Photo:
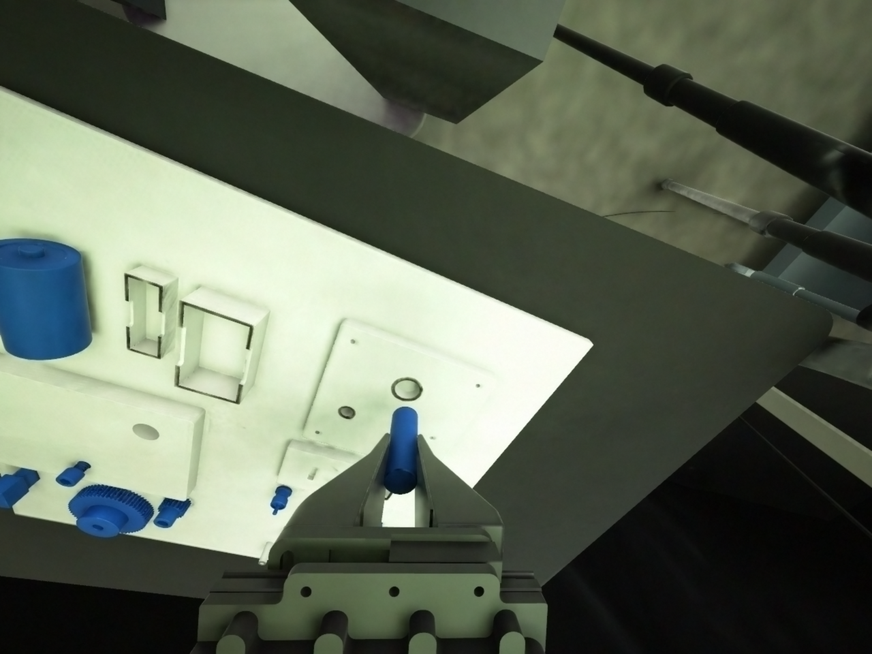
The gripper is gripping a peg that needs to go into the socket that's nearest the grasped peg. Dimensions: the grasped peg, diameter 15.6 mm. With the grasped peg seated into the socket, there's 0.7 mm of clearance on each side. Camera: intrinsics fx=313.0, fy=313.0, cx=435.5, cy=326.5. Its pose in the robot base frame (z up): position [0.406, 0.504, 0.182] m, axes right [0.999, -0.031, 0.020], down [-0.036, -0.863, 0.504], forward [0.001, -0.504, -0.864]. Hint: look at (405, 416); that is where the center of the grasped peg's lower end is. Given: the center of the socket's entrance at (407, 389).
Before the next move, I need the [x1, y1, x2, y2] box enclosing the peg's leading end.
[392, 406, 417, 427]
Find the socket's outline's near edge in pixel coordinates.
(407, 380)
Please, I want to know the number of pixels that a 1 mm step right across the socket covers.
1.4
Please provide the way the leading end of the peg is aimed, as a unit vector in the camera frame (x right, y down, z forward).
[-0.05, -0.35, 0.94]
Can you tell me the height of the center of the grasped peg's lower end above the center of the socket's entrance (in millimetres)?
29.6 mm
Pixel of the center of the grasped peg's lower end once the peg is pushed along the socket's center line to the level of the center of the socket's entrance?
(407, 384)
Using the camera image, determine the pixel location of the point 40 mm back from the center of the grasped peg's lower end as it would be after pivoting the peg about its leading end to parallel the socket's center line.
(399, 477)
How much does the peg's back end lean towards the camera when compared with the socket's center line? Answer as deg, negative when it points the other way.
10.1
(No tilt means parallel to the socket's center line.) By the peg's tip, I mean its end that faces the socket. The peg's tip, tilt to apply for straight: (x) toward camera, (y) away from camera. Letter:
x
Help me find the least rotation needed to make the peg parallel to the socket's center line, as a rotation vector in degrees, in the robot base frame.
[10, -2, 0]
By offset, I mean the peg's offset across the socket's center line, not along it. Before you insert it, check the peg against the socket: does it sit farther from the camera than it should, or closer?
Closer
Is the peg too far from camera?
No
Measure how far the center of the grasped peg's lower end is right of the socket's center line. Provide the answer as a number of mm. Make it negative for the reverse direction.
0.3
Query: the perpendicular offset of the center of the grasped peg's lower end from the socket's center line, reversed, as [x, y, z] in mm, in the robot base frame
[-1.0, -4.7, 0.0]
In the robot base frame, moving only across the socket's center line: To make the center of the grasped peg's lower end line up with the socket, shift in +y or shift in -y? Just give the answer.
-y
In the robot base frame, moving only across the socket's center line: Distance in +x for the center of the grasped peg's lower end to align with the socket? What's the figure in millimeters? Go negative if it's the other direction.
-1.0
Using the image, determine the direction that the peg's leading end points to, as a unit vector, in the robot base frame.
[-0.03, -0.17, -0.98]
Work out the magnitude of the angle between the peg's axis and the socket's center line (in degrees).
10.1°
